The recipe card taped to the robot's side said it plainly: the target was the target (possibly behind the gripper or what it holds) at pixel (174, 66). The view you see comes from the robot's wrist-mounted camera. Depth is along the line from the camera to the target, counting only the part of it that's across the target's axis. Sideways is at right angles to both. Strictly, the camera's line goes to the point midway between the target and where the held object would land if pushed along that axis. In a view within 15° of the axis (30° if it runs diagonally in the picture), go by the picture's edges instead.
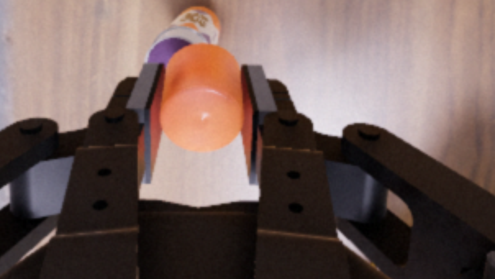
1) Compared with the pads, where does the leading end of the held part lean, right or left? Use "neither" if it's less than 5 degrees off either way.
neither
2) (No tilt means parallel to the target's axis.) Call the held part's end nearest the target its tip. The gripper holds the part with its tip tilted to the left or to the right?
The tip is tilted to the left.
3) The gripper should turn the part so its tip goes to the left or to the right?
So the tip goes to the right.
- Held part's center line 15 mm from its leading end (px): [202, 101]
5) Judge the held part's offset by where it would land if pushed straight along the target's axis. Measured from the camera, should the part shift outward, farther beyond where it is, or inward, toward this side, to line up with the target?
Outward
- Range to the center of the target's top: 18.7 cm
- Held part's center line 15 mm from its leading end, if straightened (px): [199, 87]
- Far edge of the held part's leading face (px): [186, 102]
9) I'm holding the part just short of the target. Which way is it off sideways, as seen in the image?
Right.
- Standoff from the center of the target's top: 18.1 mm
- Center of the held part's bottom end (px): [203, 75]
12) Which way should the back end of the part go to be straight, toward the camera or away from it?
Toward the camera, by 16°.
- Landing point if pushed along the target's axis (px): [207, 63]
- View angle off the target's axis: 16 degrees
